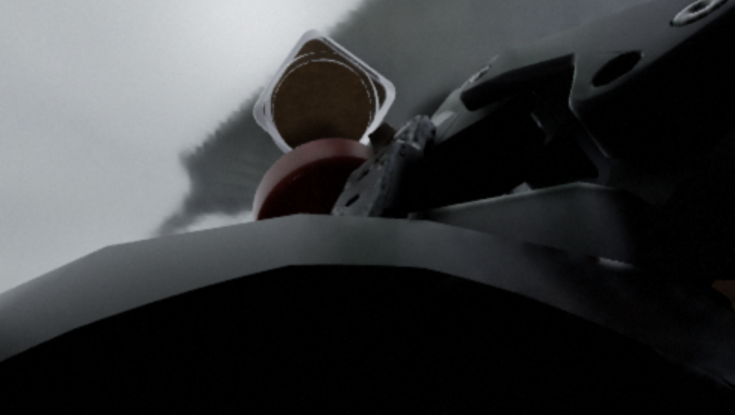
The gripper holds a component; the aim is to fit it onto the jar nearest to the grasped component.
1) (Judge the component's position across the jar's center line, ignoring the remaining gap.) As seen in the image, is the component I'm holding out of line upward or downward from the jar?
downward
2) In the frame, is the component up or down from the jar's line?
It's down from the line in the frame.
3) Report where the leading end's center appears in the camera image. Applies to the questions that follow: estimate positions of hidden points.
(329, 209)
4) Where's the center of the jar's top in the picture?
(322, 110)
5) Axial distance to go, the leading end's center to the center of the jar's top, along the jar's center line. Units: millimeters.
Unclear from nearly end-on: about 11 to 29 mm. A side view would help.
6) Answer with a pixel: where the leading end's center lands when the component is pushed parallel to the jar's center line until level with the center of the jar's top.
(330, 187)
